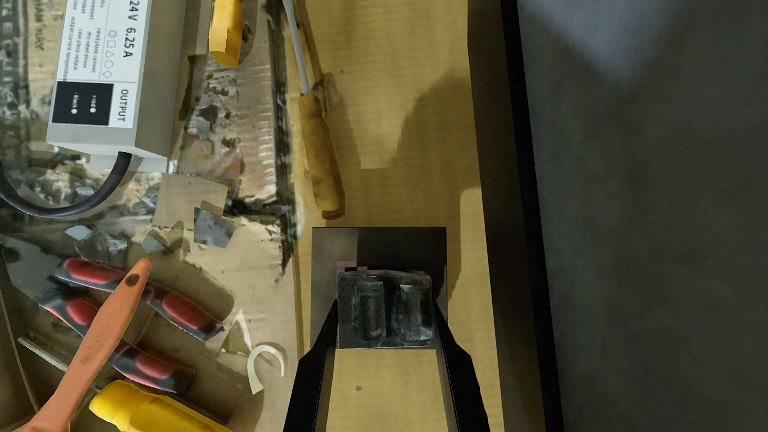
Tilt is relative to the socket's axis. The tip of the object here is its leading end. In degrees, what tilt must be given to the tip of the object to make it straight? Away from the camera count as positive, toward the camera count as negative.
+6°
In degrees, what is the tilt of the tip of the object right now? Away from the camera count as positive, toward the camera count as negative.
-6°
